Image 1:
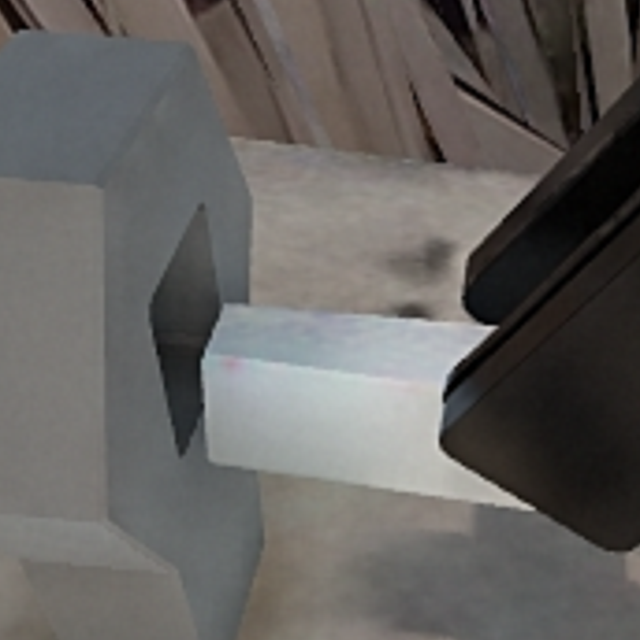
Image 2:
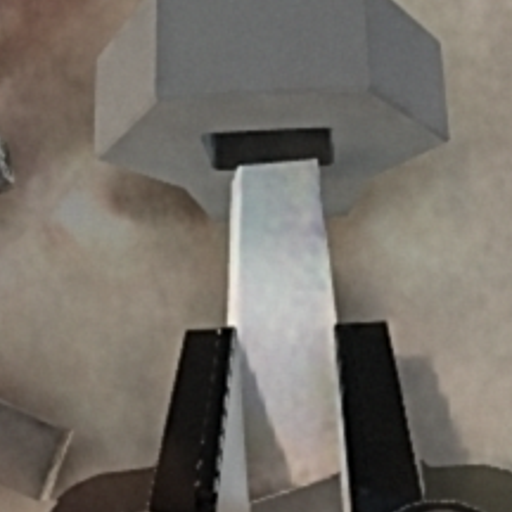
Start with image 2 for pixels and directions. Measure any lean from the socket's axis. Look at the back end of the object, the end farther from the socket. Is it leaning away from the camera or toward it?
Away
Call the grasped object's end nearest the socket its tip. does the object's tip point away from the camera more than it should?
no
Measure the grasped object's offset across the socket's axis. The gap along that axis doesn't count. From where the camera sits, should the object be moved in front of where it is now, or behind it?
in front
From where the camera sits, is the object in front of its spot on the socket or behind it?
behind
